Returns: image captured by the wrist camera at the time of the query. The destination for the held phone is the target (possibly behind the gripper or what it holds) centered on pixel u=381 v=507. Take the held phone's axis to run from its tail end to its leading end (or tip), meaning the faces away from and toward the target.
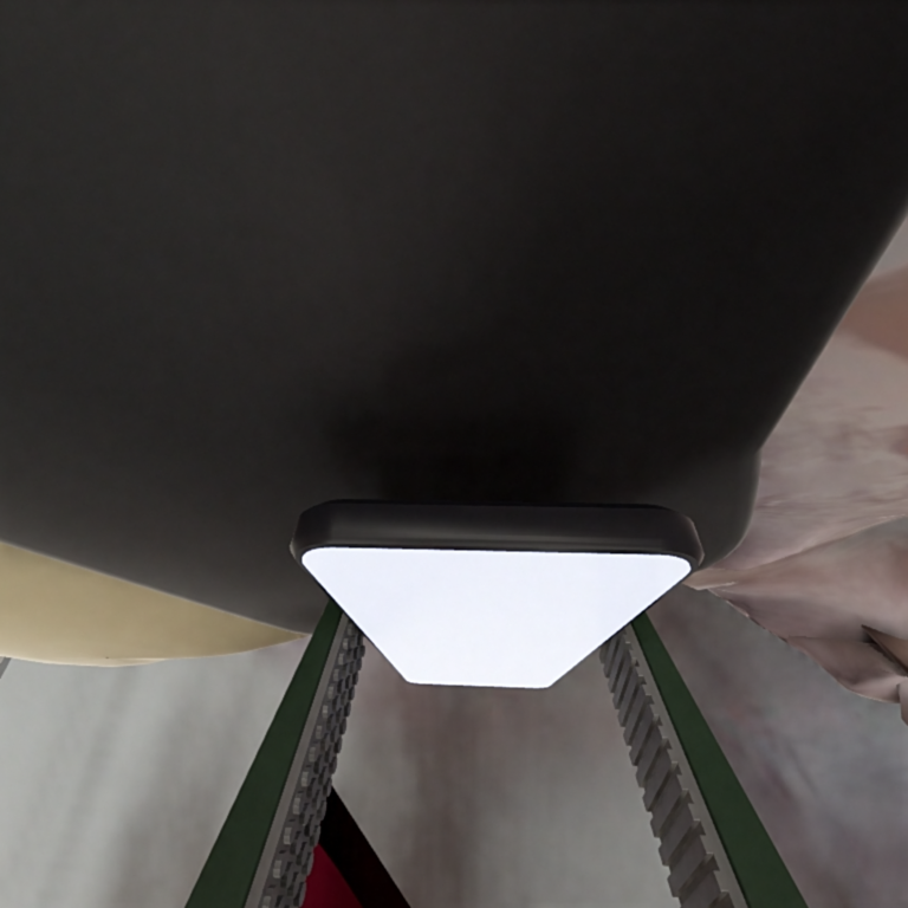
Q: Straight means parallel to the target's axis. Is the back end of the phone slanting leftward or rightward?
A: It slants leftward.
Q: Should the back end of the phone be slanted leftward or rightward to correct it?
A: It should be slanted rightward.
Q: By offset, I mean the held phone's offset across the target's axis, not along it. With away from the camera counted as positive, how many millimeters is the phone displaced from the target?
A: 11.9 mm
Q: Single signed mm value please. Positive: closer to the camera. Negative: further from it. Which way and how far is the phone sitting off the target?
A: -11.9
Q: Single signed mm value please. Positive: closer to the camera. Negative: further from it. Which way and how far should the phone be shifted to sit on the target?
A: 11.9
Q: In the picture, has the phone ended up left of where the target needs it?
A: No
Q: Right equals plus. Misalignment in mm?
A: 34.7 mm
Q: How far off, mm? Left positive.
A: -34.7 mm
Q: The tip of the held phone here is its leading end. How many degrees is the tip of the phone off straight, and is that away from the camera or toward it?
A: 2°, toward the camera
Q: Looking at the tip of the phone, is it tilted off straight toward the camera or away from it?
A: Toward
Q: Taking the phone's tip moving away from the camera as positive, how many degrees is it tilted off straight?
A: -2°
